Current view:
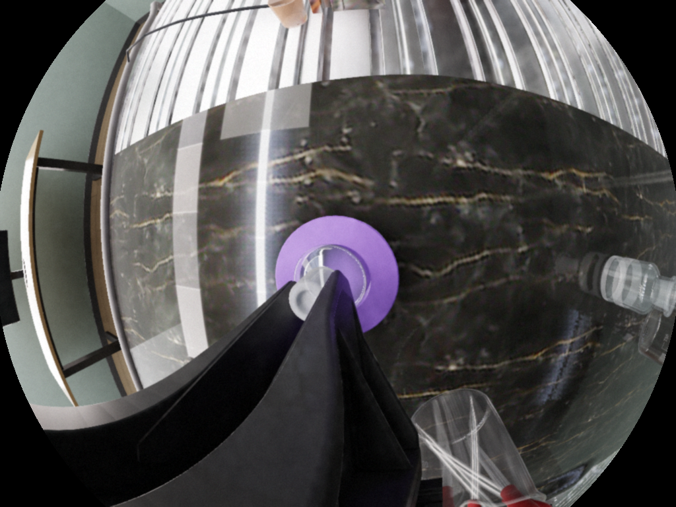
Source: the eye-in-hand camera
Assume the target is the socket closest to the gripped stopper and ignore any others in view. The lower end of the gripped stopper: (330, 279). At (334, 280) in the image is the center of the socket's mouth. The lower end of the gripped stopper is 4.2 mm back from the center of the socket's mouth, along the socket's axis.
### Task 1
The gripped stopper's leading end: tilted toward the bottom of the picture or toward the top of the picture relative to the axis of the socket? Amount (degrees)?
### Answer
Up, 6 degrees
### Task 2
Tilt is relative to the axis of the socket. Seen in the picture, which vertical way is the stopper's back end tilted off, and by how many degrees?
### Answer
Down, 6°
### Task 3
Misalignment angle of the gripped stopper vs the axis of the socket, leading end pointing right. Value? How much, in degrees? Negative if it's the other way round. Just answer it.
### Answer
6
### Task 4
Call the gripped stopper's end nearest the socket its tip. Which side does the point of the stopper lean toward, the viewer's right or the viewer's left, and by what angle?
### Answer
The viewer's right, 6°
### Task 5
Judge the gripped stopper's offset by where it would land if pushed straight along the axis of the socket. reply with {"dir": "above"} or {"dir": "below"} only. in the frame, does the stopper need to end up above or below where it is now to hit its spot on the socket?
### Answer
{"dir": "below"}
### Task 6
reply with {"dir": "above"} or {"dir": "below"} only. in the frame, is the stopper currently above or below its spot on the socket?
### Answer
{"dir": "above"}
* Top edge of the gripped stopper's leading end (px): (329, 243)
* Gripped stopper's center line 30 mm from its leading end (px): (309, 302)
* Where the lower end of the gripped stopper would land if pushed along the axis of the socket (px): (332, 278)
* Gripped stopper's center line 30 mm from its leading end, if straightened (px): (316, 296)
